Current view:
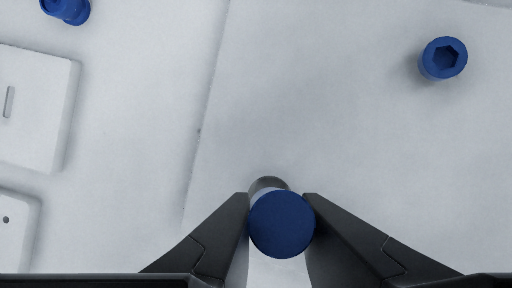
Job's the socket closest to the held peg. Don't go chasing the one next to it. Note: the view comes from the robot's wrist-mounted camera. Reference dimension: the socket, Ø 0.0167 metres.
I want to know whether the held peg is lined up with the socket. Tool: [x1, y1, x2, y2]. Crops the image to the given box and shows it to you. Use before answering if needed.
[160, 108, 340, 288]
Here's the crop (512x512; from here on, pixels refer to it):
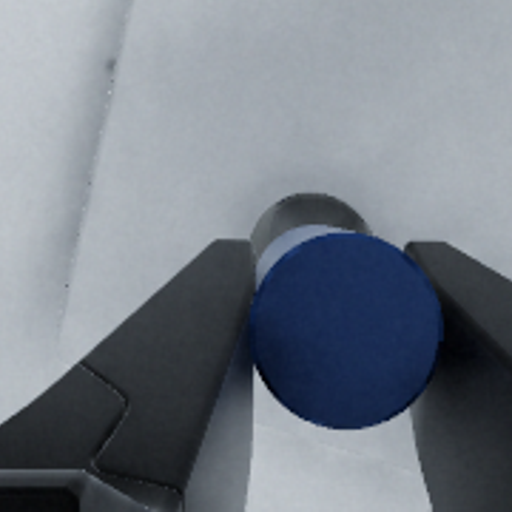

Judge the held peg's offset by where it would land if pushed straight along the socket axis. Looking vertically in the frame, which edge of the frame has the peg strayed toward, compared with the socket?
The bottom edge

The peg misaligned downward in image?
Yes

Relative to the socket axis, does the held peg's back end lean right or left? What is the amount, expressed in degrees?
Right, 12°

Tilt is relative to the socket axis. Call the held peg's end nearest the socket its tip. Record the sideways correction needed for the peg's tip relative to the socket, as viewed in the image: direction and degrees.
Right, 12°

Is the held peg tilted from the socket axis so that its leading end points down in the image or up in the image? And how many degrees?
Down, 8°

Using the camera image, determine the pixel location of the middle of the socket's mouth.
[311, 257]

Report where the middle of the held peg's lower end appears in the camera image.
[315, 288]

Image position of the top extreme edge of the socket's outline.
[311, 192]

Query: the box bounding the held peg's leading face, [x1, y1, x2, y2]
[252, 224, 378, 352]

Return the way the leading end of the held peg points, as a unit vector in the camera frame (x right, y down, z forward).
[-0.01, 0.10, 0.99]

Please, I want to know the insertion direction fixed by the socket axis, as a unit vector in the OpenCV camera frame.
[0.20, -0.04, 0.98]

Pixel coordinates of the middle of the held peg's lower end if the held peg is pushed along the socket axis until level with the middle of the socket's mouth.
[320, 281]
